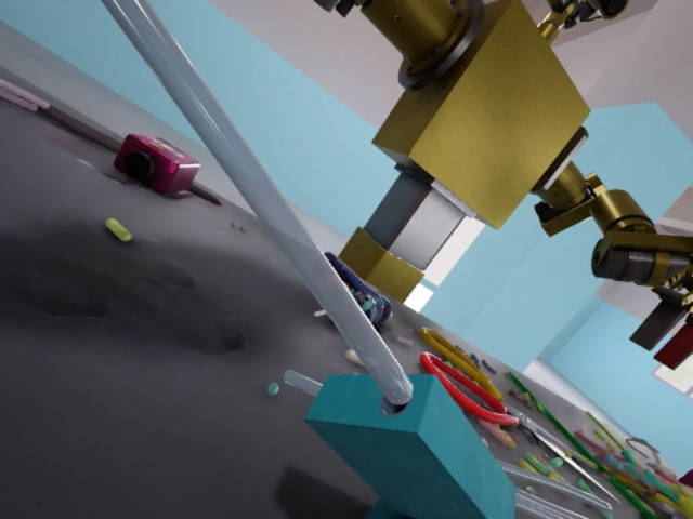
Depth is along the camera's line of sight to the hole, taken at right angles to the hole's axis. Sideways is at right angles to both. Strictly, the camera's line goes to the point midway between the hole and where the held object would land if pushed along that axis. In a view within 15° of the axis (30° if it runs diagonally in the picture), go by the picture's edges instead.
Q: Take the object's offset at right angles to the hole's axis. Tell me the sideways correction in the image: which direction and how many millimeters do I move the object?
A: Left, 2.0 mm
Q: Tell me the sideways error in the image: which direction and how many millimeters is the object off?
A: Right, 2.0 mm
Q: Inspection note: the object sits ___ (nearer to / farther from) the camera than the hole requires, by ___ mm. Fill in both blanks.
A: Nearer to, 2.7 mm
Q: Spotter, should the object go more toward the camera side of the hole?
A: No
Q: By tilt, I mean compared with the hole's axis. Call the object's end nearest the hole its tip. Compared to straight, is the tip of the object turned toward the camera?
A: Yes
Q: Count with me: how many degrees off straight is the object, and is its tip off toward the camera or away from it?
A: 7 degrees, toward the camera.
